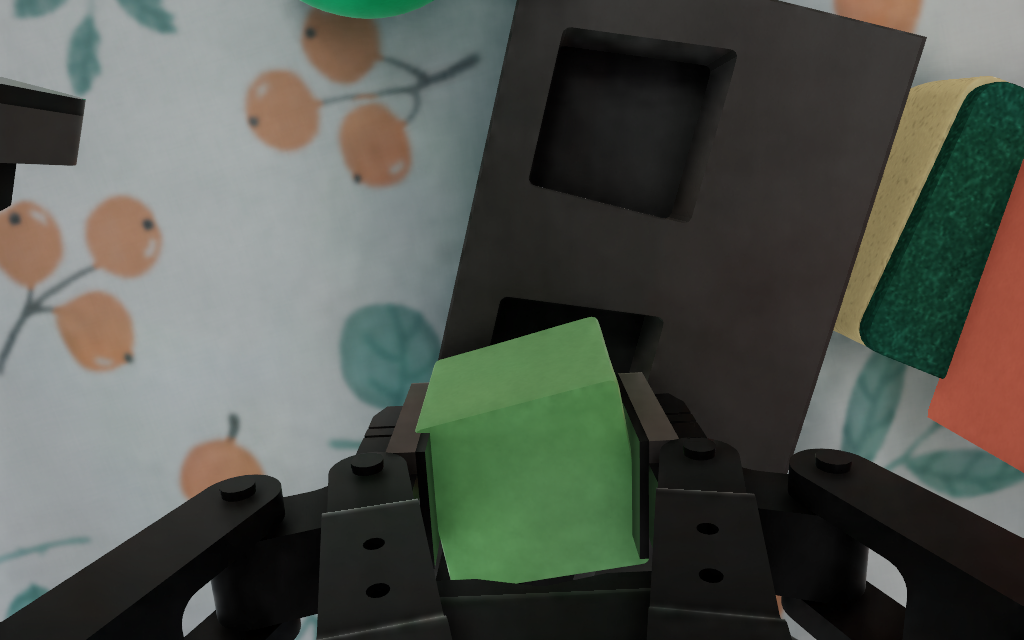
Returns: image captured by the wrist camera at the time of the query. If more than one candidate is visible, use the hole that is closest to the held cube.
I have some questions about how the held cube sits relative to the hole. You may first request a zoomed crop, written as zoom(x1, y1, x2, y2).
zoom(360, 200, 770, 610)
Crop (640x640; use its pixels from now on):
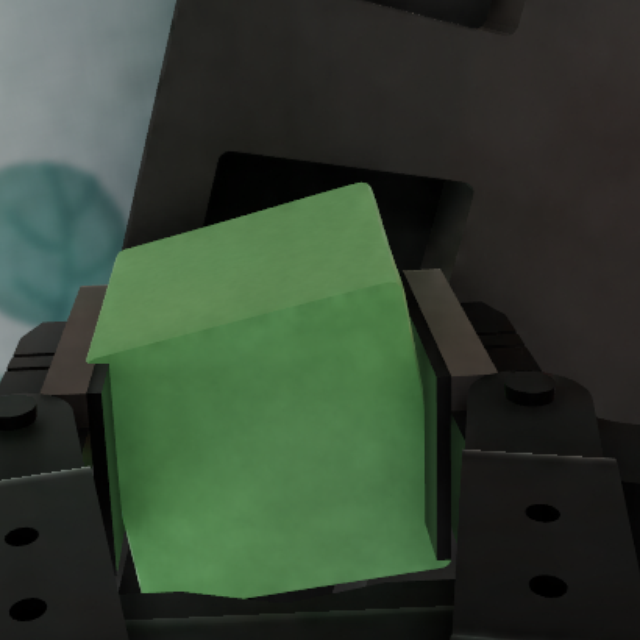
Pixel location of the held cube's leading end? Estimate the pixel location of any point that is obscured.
(263, 325)
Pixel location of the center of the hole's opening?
(320, 278)
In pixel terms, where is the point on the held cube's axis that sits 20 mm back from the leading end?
(268, 383)
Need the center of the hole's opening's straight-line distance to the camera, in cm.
17.6 cm
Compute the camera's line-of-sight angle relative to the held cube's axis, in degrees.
22
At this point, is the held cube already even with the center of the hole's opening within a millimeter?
No
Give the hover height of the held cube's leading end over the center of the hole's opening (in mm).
7.9
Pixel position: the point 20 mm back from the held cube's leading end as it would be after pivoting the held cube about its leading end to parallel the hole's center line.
(265, 372)
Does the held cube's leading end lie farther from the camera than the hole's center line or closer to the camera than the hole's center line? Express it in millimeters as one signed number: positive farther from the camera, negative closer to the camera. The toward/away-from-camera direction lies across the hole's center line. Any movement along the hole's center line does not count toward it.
3.7
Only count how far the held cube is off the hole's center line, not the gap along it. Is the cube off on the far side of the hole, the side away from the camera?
Yes
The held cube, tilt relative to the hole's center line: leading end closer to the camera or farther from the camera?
Closer
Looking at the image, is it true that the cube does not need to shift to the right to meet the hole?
No
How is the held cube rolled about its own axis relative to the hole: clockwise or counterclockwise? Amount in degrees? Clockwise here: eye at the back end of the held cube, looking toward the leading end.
24 degrees counterclockwise
